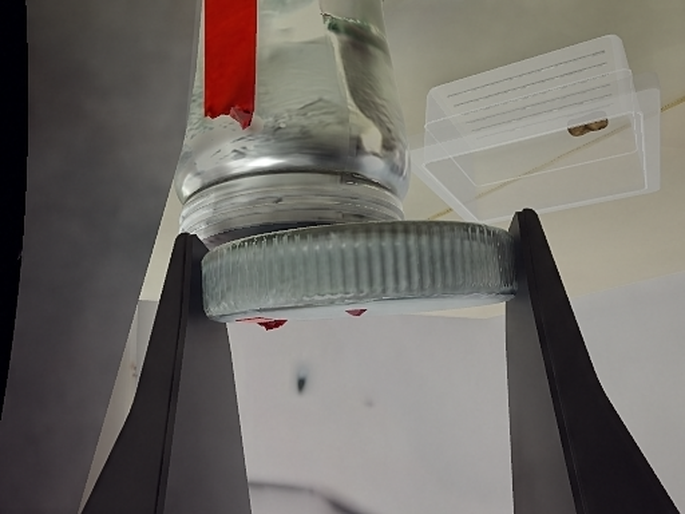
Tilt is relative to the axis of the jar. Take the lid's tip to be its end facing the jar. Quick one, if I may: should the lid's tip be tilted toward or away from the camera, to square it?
Away
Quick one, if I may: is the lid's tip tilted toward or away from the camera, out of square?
Toward
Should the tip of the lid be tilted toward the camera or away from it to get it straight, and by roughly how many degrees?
Away from the camera, 7°
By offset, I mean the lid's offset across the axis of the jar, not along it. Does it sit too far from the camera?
No.
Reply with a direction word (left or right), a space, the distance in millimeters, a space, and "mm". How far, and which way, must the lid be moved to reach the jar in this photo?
left 11.7 mm
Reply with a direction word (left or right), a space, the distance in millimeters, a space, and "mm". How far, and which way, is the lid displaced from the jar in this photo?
right 11.7 mm
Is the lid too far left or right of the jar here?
right
